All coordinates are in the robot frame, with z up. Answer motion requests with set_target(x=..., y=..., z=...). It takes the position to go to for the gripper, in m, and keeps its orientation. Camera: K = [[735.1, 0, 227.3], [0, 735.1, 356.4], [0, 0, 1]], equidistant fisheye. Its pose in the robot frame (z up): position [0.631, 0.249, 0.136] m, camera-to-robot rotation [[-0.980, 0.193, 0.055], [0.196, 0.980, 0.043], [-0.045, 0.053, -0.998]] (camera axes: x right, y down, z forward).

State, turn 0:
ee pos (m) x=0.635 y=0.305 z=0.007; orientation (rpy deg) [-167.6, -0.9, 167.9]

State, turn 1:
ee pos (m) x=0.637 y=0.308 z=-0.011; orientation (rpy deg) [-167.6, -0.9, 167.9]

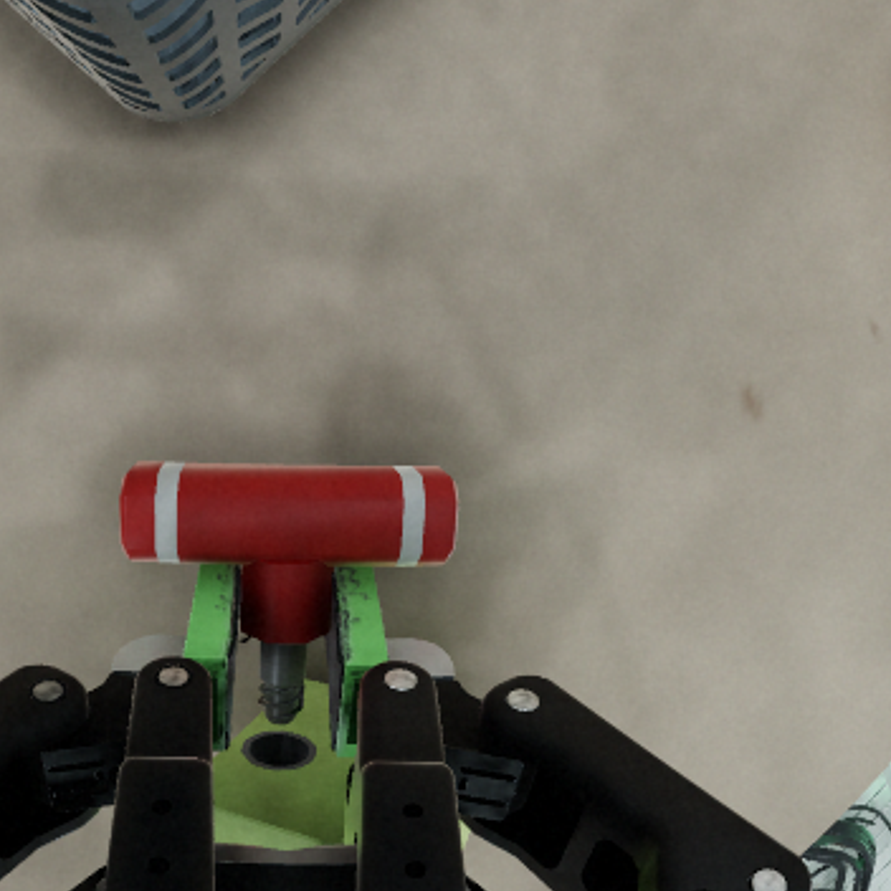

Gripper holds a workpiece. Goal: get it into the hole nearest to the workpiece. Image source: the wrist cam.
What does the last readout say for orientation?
[-167.6, -0.9, 167.9]

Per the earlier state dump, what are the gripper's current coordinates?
x=0.637 y=0.308 z=-0.011

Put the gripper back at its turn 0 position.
set_target(x=0.635, y=0.305, z=0.007)
